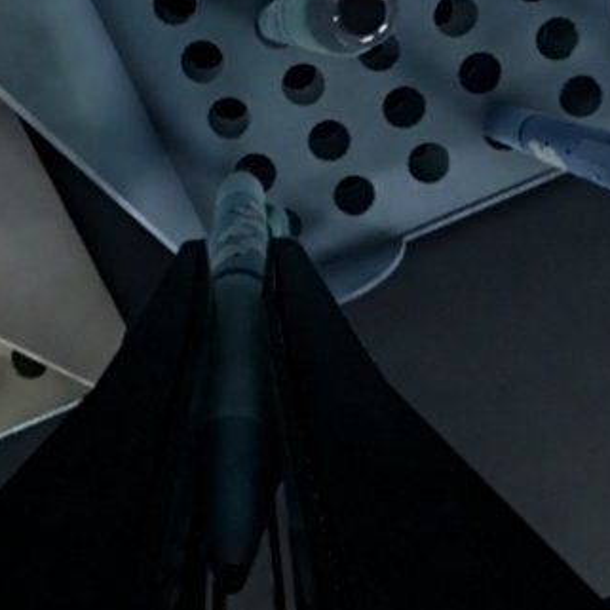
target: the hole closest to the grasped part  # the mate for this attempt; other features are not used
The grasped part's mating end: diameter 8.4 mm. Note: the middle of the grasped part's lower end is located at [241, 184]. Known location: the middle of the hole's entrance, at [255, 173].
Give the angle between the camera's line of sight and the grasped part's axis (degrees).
11°
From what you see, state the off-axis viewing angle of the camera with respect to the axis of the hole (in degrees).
19°
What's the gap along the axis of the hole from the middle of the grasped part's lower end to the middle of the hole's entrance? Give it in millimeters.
2.2 mm
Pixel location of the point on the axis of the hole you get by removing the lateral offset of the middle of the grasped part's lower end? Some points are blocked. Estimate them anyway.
[255, 176]
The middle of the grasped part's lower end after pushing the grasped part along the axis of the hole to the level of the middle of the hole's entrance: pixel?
[241, 181]
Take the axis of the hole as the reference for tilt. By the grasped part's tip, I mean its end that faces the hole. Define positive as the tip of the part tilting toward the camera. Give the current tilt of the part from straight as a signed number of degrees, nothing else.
-8
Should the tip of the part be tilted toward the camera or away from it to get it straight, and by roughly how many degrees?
Toward the camera, 8°
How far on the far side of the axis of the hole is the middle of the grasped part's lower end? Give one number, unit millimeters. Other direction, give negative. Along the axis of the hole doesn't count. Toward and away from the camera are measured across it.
+2.3
